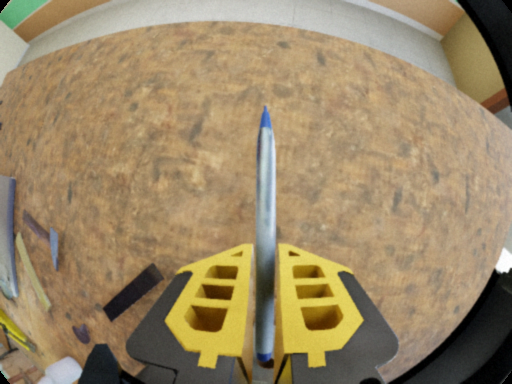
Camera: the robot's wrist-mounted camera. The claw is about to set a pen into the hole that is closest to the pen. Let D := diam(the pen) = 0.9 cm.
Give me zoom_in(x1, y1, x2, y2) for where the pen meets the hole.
zoom_in(220, 284, 320, 384)
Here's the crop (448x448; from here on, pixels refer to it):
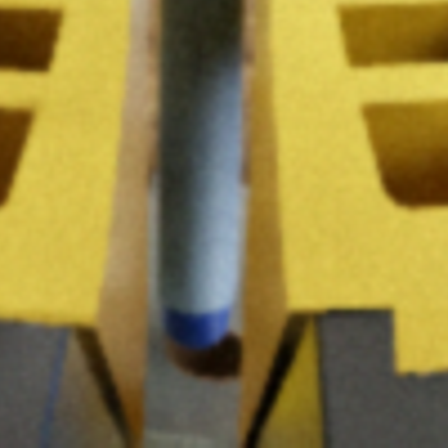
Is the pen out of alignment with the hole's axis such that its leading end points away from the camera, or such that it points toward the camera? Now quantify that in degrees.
away, 3°
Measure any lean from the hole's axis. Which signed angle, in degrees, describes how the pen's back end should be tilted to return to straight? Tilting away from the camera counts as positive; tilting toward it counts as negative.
+3°
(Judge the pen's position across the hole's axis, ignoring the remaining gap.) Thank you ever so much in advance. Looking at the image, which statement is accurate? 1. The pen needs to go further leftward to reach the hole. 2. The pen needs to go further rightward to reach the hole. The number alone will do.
2
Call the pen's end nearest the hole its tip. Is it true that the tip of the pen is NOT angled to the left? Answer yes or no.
yes
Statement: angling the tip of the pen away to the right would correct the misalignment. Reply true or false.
false
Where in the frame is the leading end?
x=195, y=333
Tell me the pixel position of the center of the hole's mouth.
x=212, y=353
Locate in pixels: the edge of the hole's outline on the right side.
x=255, y=361
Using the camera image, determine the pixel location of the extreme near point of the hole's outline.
x=206, y=378
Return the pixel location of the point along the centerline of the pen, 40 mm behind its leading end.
x=201, y=54
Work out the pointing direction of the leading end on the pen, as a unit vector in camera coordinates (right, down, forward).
[0.00, 1.00, -0.07]
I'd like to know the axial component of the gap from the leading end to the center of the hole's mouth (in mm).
2 mm
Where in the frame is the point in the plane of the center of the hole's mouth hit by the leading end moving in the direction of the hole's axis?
x=191, y=346
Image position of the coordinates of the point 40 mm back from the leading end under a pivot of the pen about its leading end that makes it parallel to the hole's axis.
x=261, y=55
